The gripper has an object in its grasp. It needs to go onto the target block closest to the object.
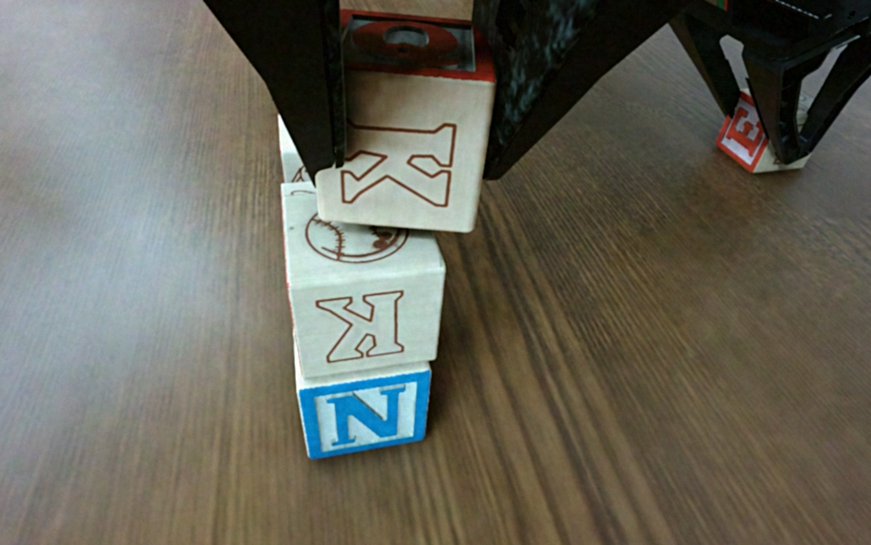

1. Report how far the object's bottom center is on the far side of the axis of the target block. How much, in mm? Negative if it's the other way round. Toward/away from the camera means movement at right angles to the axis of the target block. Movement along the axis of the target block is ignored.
6.6
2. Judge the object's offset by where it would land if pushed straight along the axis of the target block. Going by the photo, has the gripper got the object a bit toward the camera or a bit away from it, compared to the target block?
A bit away from the camera, 6.6 mm.
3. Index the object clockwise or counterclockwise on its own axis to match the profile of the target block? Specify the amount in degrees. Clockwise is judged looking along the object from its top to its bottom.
Counterclockwise, 15°
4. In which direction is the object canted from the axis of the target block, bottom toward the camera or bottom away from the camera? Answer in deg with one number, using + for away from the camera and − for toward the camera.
-1
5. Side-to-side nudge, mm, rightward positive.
-9.0 mm
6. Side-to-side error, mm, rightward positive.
9.0 mm
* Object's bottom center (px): [402, 185]
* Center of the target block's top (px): [358, 227]
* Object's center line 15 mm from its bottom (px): [404, 119]
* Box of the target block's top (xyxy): [280, 182, 447, 284]
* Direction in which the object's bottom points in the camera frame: [-0.08, 0.75, 0.66]
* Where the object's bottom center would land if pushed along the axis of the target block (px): [401, 208]
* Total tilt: 1°
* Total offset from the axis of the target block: 11.2 mm
